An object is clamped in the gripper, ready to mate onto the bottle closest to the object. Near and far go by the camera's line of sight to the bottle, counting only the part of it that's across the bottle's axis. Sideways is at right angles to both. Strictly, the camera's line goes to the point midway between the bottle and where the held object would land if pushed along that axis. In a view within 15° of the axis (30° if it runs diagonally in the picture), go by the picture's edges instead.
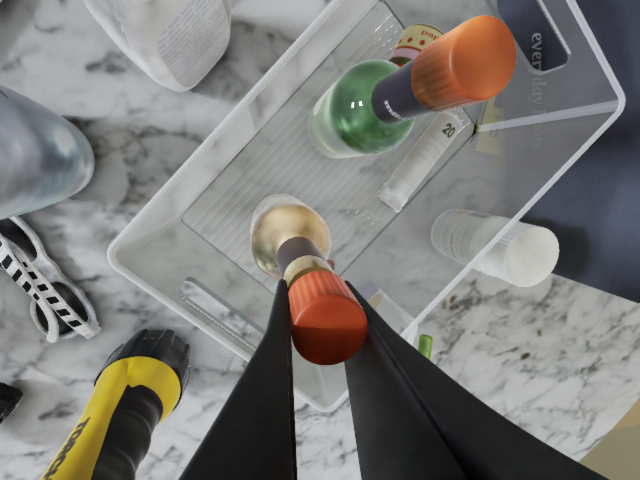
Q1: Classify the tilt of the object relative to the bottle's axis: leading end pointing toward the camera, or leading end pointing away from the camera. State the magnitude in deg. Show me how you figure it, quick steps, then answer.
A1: Leading end at (318, 301)
20 mm back along its center line: (330, 329)
If it were straight, that would be at (331, 329)
The difference has a component of 0.5 px toward the camera
At about 2.93 px/mm, that's 0.5 / 2.93 = 0.2 mm
Its back end leans asin(0.2 / 20) = 1° that way, so its leading end points away from the camera
Final answer: away, 1°

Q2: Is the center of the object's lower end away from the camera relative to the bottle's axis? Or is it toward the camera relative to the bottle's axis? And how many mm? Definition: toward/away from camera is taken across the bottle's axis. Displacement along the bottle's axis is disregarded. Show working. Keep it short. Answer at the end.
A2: Leading end at (318, 301), bottle at (314, 292)
Gap along the axis ≈ 3.7 mm
Pushed straight on, it lands at (316, 297)
Its miss has a component of 5.4 px away from the camera
Scale that way ≈ 2.45 px/mm
Offset = 5.4 / 2.45 = 2.2 mm
Final answer: away, 2.2 mm

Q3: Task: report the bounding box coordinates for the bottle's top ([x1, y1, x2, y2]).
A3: [287, 266, 340, 317]

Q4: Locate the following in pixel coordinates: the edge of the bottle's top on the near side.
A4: (303, 268)

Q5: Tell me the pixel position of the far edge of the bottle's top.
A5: (324, 315)

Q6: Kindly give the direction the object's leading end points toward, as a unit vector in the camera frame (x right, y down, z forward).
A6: [-0.18, -0.22, 0.96]

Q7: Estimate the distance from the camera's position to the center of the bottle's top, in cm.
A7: 11.7 cm
